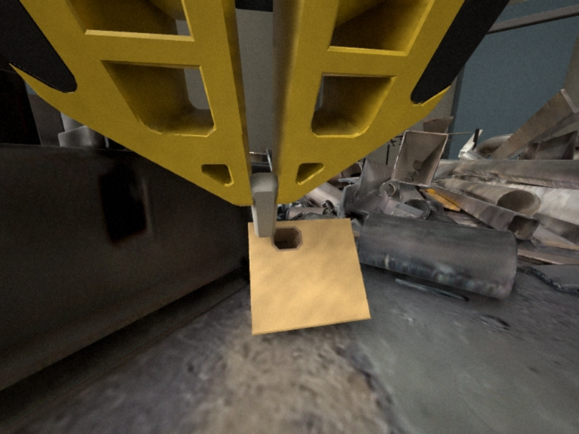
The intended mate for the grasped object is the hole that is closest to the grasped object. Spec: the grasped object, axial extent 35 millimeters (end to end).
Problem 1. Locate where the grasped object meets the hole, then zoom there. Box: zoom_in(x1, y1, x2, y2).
zoom_in(210, 170, 320, 280)
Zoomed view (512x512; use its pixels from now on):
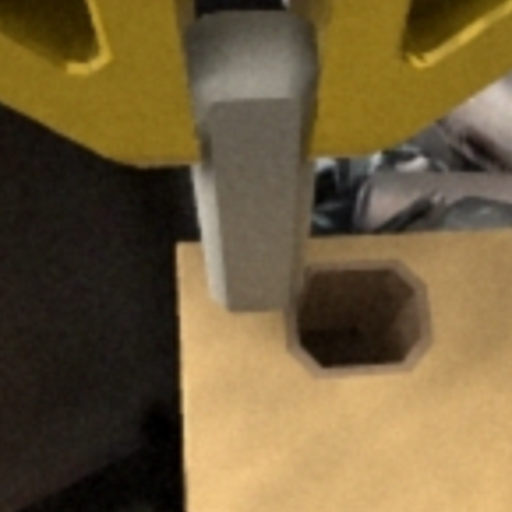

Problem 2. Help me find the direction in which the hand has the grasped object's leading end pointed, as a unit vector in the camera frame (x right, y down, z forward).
[-0.10, 0.41, 0.91]

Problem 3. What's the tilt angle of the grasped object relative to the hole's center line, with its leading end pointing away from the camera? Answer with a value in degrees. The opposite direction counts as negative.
-2

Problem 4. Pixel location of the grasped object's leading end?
(256, 287)

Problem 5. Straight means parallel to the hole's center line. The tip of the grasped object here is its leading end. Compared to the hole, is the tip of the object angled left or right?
Right.

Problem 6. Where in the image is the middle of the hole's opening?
(358, 317)

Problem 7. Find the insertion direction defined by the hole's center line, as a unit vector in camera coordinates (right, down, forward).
[-0.16, 0.35, 0.92]

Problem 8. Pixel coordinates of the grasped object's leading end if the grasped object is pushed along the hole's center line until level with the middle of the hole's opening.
(254, 295)

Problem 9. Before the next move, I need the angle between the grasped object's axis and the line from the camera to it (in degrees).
20

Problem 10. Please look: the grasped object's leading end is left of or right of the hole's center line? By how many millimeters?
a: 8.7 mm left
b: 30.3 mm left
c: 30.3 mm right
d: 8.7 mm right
a

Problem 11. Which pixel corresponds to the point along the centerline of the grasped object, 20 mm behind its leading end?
(254, 177)

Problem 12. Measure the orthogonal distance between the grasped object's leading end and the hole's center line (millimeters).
8.8
